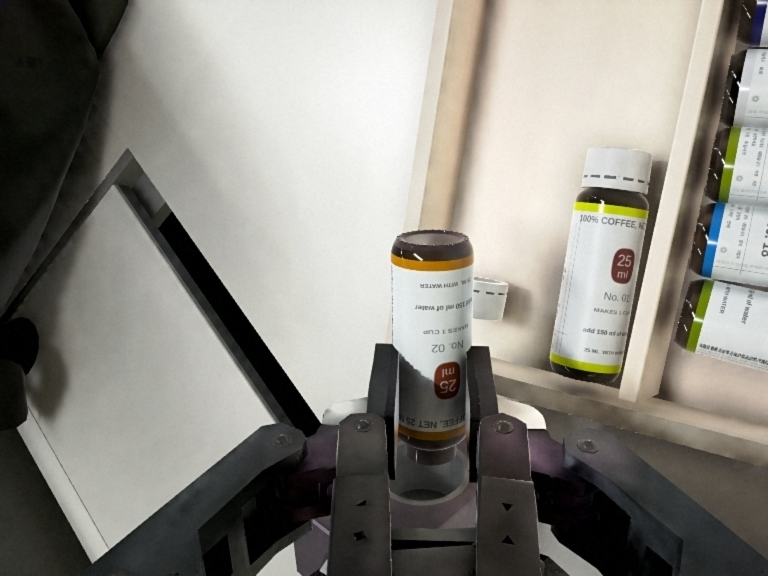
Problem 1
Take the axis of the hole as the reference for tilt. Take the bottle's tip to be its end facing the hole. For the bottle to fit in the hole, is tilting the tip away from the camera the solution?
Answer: Yes

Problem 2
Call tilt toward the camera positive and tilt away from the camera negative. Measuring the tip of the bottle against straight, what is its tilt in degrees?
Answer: +9°

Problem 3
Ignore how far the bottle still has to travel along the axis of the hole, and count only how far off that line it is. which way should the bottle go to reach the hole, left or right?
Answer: left

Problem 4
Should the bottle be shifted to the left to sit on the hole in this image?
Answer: Yes

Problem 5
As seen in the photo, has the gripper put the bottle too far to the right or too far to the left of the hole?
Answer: It has put it too far to the right.

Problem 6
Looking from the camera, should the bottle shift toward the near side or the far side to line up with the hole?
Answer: Far side

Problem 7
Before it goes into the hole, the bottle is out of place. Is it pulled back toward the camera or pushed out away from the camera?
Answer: Pulled back
